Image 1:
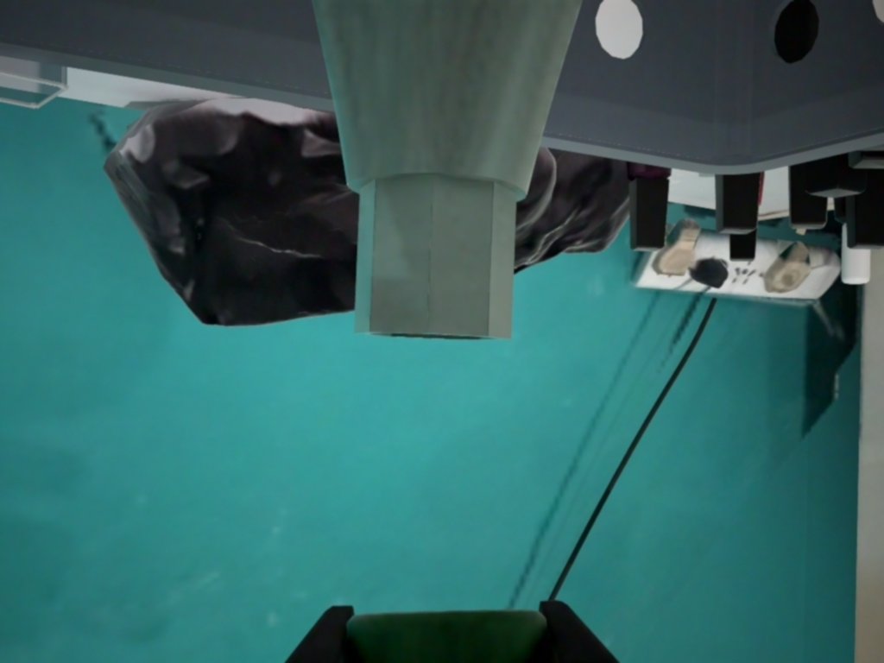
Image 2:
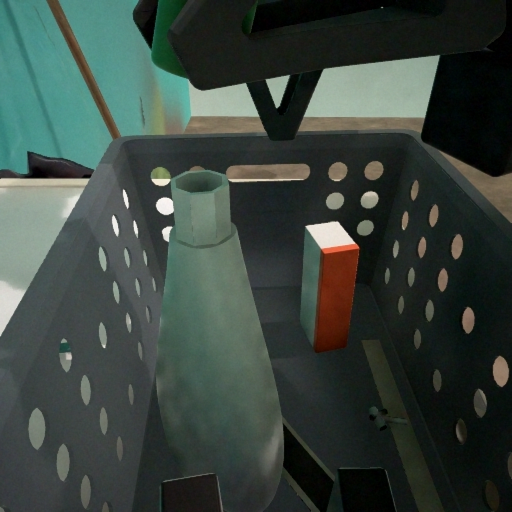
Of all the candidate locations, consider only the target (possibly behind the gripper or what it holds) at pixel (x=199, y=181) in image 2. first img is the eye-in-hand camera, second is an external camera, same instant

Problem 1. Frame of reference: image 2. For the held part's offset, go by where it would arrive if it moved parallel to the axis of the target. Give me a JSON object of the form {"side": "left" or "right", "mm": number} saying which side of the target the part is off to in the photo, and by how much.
{"side": "right", "mm": 1}
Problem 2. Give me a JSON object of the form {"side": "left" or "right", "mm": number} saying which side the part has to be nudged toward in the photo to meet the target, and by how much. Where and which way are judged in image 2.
{"side": "left", "mm": 1}
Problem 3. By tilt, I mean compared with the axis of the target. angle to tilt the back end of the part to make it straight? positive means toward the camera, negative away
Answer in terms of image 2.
+3°
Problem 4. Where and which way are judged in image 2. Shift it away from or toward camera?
Away
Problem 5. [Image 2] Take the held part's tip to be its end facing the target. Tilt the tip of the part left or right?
Right
